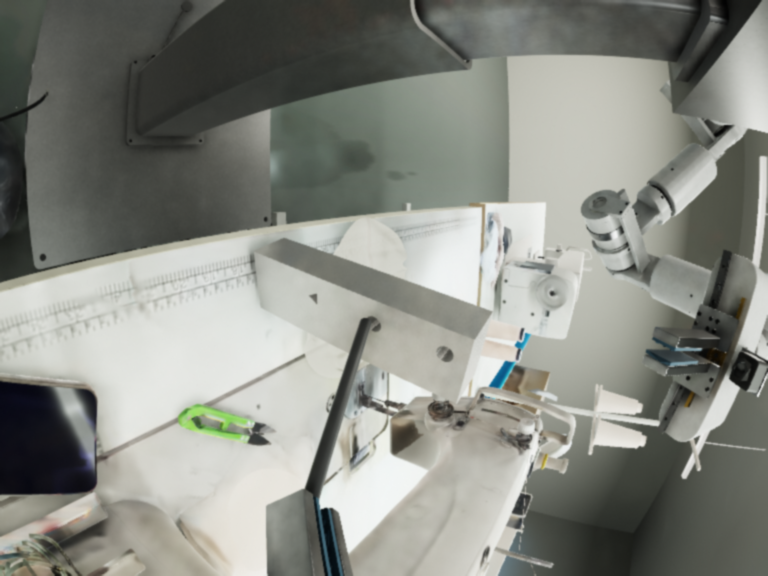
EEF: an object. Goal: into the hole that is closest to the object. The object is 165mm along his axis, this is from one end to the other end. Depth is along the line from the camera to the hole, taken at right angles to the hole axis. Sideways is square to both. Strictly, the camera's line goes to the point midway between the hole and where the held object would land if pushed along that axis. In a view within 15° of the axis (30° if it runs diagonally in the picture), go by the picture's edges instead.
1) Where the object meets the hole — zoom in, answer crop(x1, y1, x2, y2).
crop(290, 280, 390, 380)
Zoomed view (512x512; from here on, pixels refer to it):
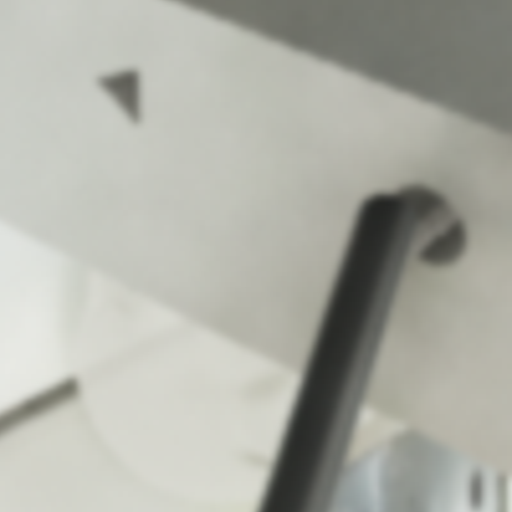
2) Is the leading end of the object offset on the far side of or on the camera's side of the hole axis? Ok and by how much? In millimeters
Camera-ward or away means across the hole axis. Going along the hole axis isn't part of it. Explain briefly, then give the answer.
Leading end at (388, 216), hole at (427, 225)
Gap along the axis ≈ 2.3 mm
Pushed straight in, it lands at (398, 207)
Its miss has a component of 10.5 px away from the camera
Scale that way ≈ 5.76 px/mm
Offset = 10.5 / 5.76 = 1.8 mm
=> 1.8 mm to the far side
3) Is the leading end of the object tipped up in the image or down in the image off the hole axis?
up
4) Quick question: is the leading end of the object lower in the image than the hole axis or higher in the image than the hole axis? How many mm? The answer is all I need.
3.8 mm higher
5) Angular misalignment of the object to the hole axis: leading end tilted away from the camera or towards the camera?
away
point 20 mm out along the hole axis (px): (328, 309)
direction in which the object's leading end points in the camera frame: [0.16, -0.56, 0.81]
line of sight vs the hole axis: 46°
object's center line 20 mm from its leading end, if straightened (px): (286, 299)
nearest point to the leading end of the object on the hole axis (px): (417, 234)
